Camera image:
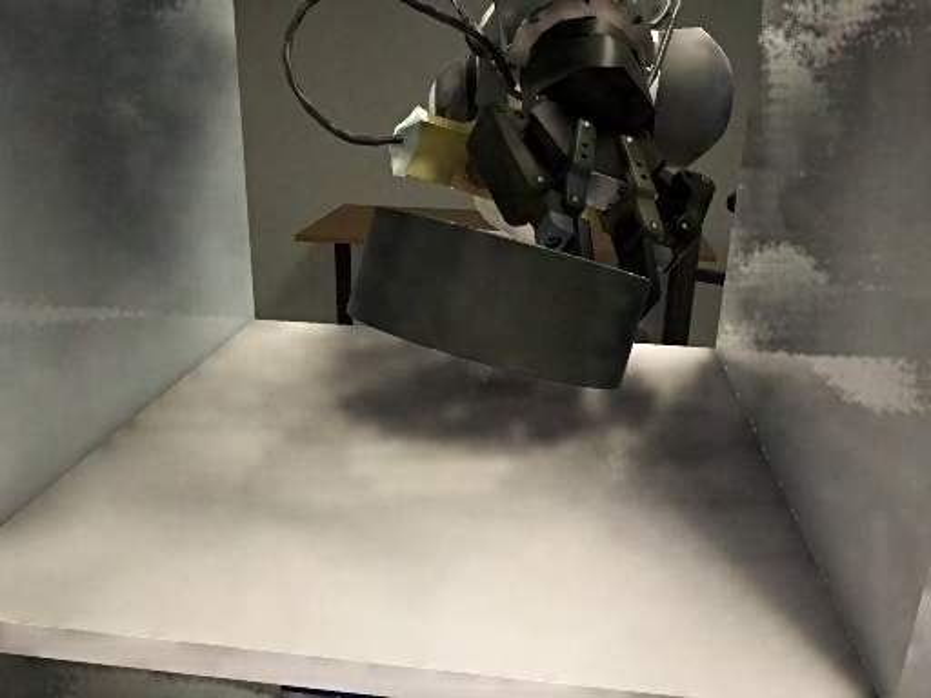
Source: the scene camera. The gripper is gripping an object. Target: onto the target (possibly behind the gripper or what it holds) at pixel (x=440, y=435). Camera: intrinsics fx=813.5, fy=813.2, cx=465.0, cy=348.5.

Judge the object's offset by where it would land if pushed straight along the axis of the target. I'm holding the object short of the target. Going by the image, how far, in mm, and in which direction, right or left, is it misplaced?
18.5 mm, right
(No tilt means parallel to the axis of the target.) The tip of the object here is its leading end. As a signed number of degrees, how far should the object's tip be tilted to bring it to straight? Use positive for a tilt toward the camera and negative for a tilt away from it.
-14°
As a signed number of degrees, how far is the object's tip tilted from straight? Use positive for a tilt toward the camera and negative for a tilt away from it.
+14°
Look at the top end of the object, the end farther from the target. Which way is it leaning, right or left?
Right
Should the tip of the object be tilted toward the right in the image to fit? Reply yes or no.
yes
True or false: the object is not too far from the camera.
False
